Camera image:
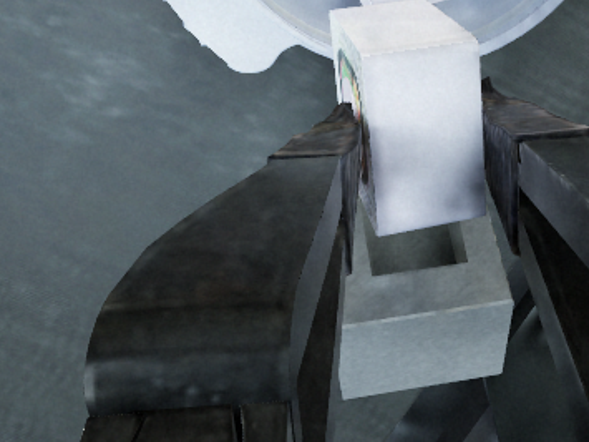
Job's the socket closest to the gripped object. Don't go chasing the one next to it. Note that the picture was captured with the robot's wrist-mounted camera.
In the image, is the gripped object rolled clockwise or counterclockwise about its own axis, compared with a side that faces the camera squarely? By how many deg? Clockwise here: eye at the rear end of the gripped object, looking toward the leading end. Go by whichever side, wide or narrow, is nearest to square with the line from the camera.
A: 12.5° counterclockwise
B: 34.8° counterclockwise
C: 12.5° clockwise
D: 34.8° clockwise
A
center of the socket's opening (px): [407, 200]
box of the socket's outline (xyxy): [352, 134, 469, 277]
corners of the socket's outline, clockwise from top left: [352, 146], [438, 134], [469, 262], [370, 277]
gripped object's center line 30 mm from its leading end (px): [398, 54]
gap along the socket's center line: 32.6 mm

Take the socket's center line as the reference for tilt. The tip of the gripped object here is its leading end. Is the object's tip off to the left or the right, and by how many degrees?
The right, 2.7°

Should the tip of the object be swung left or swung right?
It should be swung left.

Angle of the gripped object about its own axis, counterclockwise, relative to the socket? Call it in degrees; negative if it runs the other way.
6.6

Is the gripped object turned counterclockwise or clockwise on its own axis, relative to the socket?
counterclockwise
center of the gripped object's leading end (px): [408, 186]

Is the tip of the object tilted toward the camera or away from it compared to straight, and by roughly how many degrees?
Toward the camera, 27.0°

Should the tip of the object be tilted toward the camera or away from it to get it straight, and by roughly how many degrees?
Away from the camera, 27.0°
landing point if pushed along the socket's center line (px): [410, 264]

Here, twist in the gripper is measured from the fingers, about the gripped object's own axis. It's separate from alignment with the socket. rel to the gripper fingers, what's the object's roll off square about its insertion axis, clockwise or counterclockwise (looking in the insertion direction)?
counterclockwise

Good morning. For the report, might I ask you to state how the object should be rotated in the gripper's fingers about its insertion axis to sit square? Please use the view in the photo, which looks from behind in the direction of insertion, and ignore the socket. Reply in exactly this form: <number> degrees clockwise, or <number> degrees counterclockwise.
10.7 degrees clockwise
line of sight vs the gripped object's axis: 62.6°

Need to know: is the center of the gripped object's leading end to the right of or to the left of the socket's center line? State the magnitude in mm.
right, 0.4 mm

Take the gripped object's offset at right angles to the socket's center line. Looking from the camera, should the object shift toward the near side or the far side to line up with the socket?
Far side

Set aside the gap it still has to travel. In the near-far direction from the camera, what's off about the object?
It's too near the camera.
